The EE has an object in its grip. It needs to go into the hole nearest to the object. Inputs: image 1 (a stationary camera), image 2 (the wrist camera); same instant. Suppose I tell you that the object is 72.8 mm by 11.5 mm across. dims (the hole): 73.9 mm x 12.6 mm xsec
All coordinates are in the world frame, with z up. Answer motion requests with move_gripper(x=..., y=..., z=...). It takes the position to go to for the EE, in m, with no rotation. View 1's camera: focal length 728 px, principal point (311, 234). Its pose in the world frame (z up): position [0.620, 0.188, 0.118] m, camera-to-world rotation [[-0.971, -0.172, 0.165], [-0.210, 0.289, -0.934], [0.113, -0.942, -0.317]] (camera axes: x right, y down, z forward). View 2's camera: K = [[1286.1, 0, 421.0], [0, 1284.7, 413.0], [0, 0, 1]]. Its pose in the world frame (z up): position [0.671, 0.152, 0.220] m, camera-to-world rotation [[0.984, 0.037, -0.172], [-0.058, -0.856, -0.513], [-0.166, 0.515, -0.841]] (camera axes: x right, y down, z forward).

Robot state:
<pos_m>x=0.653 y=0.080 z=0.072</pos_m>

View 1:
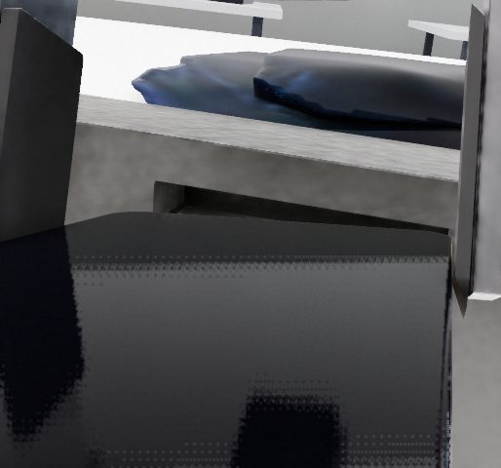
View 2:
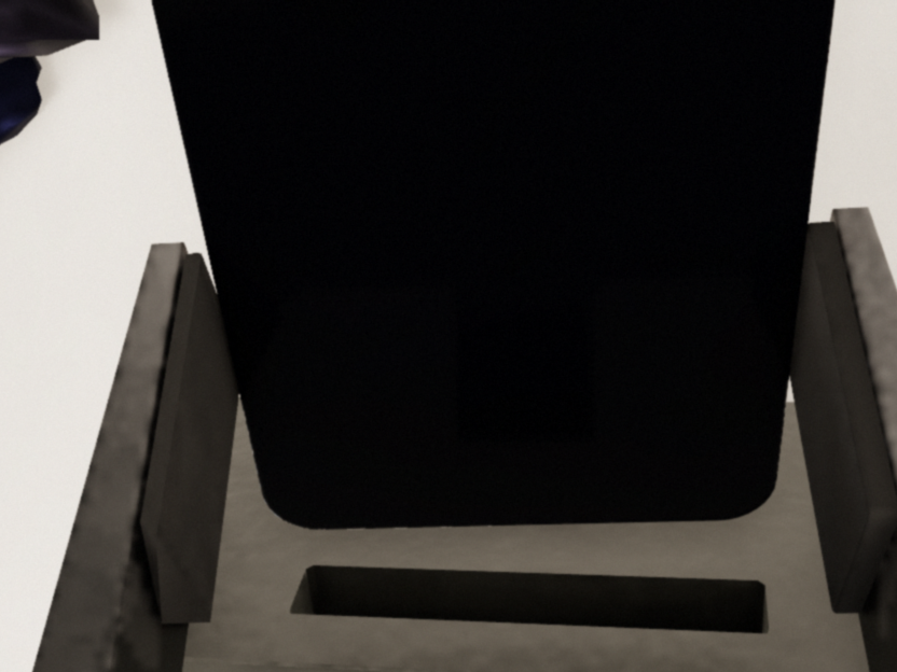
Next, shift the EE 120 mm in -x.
move_gripper(x=0.533, y=0.080, z=0.072)

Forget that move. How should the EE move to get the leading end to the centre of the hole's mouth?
move_gripper(x=0.654, y=0.060, z=0.070)
